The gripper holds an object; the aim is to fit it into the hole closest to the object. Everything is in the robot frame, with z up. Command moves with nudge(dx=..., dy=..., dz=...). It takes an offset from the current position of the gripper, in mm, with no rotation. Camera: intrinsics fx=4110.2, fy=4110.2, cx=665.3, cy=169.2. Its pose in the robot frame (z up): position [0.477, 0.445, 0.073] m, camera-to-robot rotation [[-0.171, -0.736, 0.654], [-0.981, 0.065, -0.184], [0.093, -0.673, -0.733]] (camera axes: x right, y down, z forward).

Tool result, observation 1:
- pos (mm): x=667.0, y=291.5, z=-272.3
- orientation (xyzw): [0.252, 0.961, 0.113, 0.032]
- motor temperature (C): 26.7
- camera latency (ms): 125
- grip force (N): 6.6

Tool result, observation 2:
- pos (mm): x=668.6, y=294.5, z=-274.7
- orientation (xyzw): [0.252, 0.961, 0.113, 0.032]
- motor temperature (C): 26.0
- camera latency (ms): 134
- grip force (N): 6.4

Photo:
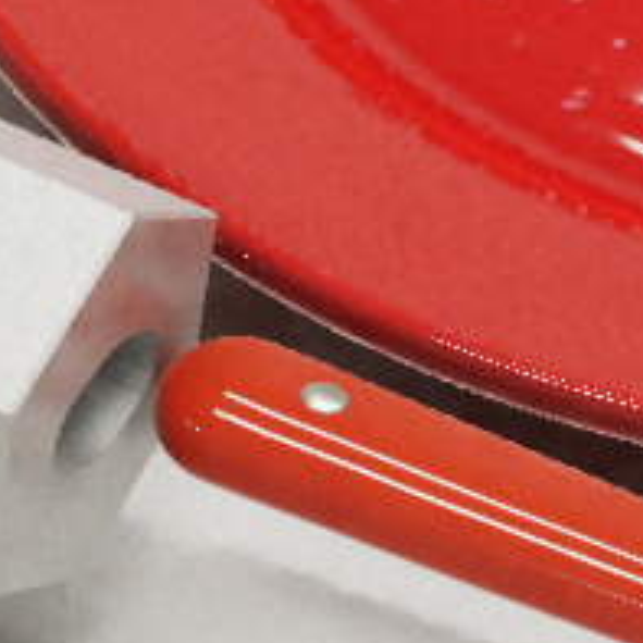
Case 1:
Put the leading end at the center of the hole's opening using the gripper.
nudge(dx=-7.9, dy=6.1, dz=6.6)
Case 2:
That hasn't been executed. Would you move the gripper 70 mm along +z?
nudge(dx=0.0, dy=0.0, dz=70.0)
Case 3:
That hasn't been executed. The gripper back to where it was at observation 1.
nudge(dx=-1.6, dy=-3.0, dz=2.4)
